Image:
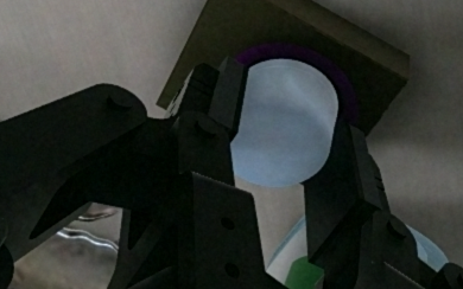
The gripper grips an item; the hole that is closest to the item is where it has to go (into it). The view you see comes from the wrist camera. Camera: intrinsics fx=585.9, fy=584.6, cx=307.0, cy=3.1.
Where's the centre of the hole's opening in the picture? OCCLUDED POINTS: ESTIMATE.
(287, 105)

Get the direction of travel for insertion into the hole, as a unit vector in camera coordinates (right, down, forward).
[0.17, -0.39, 0.91]

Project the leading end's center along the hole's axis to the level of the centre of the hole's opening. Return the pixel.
(288, 94)

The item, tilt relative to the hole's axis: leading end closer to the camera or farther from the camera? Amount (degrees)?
Closer, 2 deg

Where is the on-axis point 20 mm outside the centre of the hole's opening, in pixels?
(272, 144)

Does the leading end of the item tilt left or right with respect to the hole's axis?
Left

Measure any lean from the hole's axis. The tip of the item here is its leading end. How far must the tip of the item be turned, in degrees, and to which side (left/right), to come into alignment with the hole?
8 degrees, right

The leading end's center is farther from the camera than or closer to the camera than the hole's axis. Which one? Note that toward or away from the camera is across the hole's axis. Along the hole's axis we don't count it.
Closer

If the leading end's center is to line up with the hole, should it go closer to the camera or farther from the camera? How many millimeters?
Farther, 4.0 mm

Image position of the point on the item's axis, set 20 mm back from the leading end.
(277, 148)

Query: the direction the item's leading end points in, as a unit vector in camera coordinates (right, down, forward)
[0.06, -0.46, 0.89]

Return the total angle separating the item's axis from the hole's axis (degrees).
8 deg
